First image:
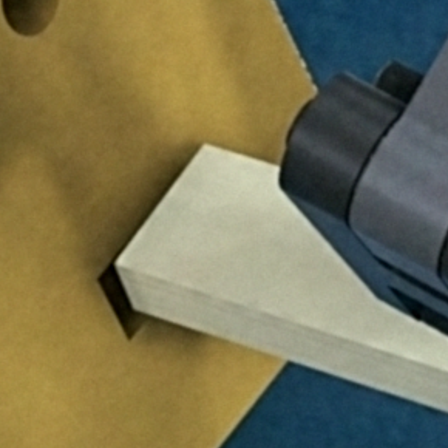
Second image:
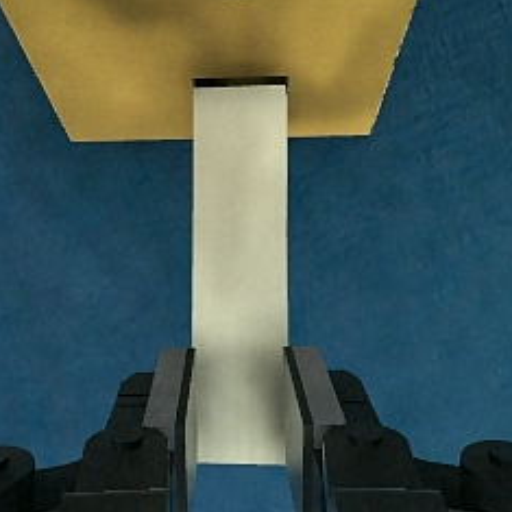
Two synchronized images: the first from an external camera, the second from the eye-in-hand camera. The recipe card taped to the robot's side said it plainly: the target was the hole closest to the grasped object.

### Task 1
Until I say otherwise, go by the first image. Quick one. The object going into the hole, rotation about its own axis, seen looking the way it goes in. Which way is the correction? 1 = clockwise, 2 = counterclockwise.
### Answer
1
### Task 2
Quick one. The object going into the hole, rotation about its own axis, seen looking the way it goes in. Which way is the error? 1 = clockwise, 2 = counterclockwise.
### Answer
2
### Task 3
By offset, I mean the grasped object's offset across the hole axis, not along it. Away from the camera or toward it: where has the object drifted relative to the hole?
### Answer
Toward it
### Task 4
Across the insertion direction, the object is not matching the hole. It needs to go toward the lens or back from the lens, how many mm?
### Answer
Back from the lens, 3 mm.
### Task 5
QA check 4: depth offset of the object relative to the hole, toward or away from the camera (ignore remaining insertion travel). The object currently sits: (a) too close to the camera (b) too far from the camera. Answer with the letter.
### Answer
a
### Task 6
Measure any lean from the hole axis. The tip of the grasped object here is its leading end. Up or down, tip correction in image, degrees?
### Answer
Down 8°
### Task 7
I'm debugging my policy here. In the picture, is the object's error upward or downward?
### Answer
Upward
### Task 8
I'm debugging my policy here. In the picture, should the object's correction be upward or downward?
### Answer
Downward
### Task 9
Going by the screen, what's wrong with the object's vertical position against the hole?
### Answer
It's high
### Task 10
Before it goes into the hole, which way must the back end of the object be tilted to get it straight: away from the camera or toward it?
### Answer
The back end must be tilted 8° toward the camera.
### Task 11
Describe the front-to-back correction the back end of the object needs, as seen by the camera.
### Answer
Leaning toward the camera
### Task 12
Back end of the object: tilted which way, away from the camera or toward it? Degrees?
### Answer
Away from the camera, 8°
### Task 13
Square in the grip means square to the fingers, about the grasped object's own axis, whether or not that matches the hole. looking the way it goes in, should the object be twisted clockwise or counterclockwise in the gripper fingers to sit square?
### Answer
clockwise
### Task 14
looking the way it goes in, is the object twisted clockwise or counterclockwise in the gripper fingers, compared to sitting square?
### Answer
counterclockwise
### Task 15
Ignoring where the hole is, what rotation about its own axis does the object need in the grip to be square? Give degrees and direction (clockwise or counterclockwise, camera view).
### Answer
6° clockwise
